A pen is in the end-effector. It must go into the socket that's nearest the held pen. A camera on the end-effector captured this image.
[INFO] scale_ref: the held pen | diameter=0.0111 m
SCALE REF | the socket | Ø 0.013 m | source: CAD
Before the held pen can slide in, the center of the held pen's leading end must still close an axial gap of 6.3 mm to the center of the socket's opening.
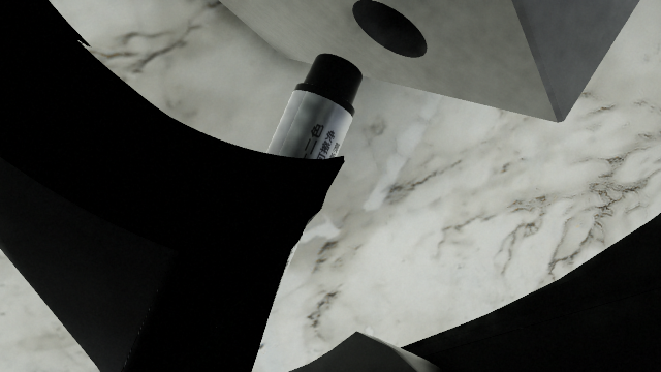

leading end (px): x=340, y=66
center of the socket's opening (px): x=388, y=30
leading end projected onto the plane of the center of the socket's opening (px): x=359, y=35

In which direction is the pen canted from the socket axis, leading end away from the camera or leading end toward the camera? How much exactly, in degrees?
away, 5 degrees

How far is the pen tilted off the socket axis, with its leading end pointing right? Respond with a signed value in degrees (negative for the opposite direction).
-8

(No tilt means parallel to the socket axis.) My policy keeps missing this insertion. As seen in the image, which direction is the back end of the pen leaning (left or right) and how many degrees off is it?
Right, 8 degrees

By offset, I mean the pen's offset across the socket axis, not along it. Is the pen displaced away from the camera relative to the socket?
Yes

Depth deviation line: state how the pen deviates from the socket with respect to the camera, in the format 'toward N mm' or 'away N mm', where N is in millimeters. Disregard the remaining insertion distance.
away 8.1 mm
